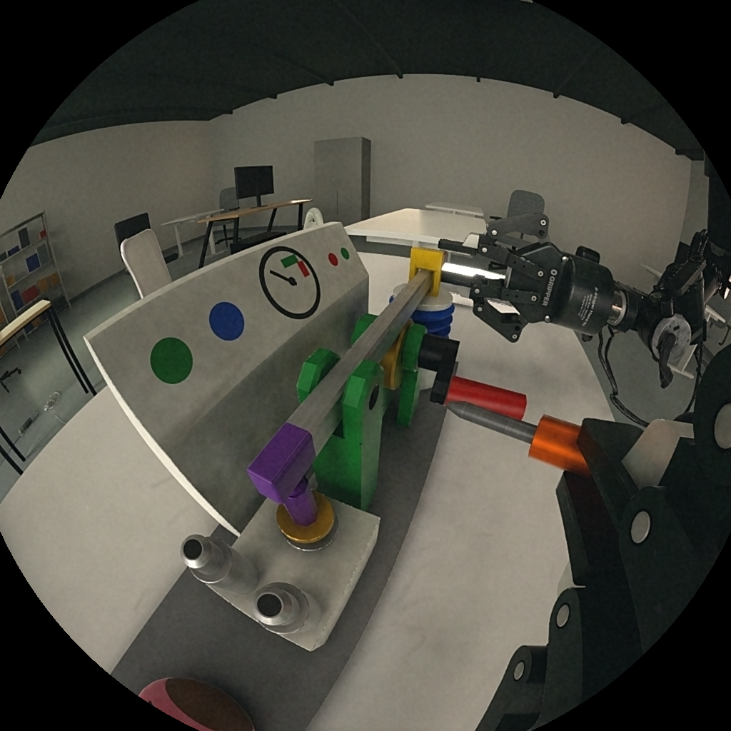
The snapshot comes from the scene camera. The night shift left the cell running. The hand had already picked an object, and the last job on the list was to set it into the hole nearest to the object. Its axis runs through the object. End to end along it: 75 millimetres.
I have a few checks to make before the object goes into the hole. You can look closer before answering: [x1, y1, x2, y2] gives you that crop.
[340, 290, 530, 480]
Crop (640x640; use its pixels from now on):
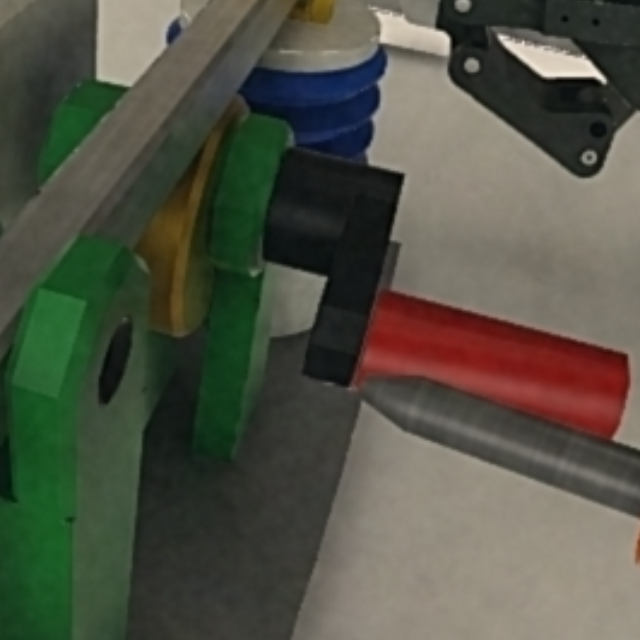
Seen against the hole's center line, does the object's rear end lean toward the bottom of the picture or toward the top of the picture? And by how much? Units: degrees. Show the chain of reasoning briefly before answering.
Leading end at (365, 386)
20 mm back along its center line: (538, 448)
If it were straight, that would be at (543, 435)
The difference has a component of 15.2 px toward the bottom of the picture
At about 10.05 px/mm, that's 15.2 / 10.05 = 1.5 mm
Its rear end leans asin(1.5 / 20) = 4° that way, so its leading end points toward the top of the picture
Answer: down, 4°
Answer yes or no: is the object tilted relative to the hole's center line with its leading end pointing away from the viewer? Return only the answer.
yes
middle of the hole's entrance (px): (115, 361)
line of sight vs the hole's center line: 75°
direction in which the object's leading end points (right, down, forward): [-0.69, -0.23, 0.69]
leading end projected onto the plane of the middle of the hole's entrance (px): (130, 319)
